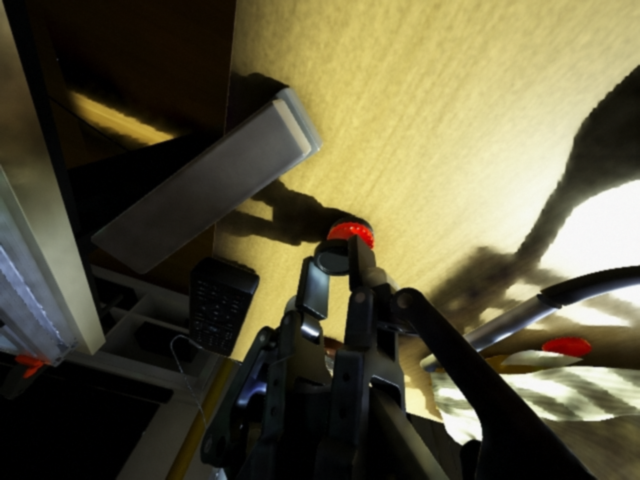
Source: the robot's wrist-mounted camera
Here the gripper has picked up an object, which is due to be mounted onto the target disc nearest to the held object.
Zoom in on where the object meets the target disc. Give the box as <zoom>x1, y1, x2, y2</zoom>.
<zoom>300, 170, 430, 300</zoom>
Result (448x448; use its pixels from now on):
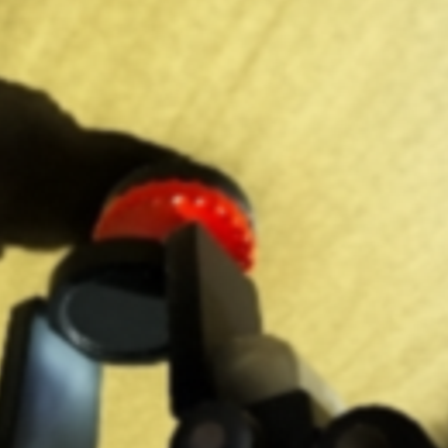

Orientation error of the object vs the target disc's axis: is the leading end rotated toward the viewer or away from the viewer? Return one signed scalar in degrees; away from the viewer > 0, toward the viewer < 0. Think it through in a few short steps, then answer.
If it were straight, the object would be seen about 42° from end-on
It's seen about 50° from end-on
Its back end leans 50 - 42 = 8° away from the viewer, so its leading end points toward the viewer
=> -8

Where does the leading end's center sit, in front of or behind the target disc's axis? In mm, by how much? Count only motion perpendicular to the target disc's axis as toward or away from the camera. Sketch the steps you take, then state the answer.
Leading end at [129, 292], target disc at [171, 263]
Gap along the axis ≈ 6.0 mm
Pushed straight on, it lands at [131, 272]
Its miss has a component of 12.2 px away from the viewer
Scale that way ≈ 3.84 px/mm
Offset = 12.2 / 3.84 = 3.2 mm
=> behind, 3.2 mm
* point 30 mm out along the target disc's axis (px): [168, 379]
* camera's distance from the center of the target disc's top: 13.7 cm
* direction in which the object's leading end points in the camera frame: [0.07, -0.71, 0.70]
